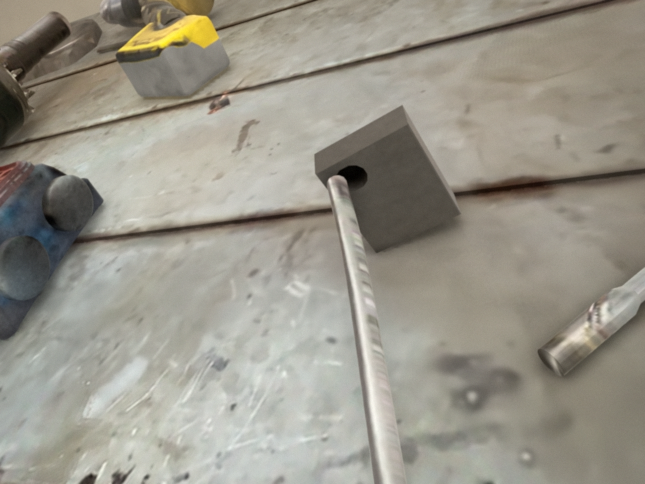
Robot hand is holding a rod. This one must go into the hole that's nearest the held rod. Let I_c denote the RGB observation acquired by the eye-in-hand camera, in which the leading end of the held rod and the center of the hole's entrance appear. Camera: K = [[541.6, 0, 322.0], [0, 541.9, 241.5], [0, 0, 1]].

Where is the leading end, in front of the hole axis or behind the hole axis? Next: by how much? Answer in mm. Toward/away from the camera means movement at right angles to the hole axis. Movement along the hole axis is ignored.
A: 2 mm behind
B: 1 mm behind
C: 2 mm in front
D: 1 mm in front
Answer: C

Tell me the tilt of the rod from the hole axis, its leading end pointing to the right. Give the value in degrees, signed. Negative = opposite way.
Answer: -2

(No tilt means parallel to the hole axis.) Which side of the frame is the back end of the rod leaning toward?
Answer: Right

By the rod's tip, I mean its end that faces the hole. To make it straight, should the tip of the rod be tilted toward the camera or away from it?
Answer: The tip should be tilted 4° away from the camera.

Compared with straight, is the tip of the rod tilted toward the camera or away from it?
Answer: The tip is tilted 4° toward the camera.

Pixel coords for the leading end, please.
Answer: (336, 183)

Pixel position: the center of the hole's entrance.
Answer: (351, 178)

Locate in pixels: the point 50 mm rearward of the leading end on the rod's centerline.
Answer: (347, 261)

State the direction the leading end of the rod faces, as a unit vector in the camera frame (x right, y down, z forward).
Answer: [-0.07, -0.70, 0.71]

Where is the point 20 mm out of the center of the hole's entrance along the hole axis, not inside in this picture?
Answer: (354, 204)

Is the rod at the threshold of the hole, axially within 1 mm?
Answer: no

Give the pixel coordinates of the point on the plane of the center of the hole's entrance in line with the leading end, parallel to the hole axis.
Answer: (336, 176)

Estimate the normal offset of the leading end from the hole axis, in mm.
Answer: 8 mm
